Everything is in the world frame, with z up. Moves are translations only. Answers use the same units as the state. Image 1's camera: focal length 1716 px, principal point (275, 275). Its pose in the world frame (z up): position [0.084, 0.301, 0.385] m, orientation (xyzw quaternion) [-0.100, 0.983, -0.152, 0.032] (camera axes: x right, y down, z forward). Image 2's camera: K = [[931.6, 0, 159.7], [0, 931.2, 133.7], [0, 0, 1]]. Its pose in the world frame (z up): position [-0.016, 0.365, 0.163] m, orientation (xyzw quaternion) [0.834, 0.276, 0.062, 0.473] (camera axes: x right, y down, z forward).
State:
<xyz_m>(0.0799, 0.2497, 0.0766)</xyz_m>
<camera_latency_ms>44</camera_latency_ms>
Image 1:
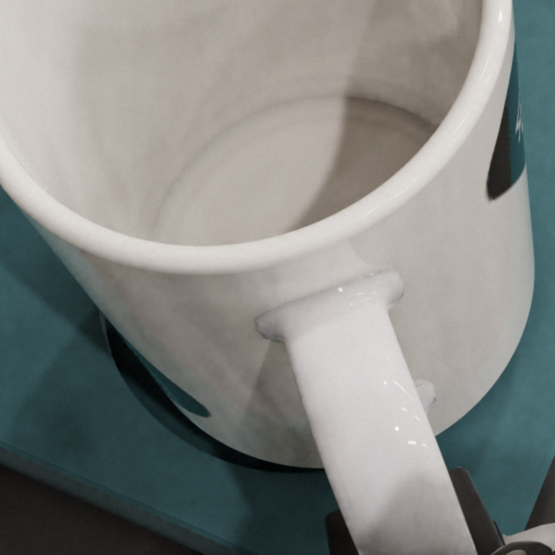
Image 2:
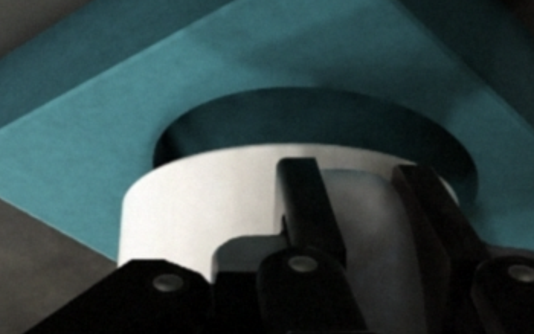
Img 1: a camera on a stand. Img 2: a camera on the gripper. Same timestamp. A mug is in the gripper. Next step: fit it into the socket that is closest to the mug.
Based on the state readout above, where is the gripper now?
(0.0799, 0.2497, 0.0766)
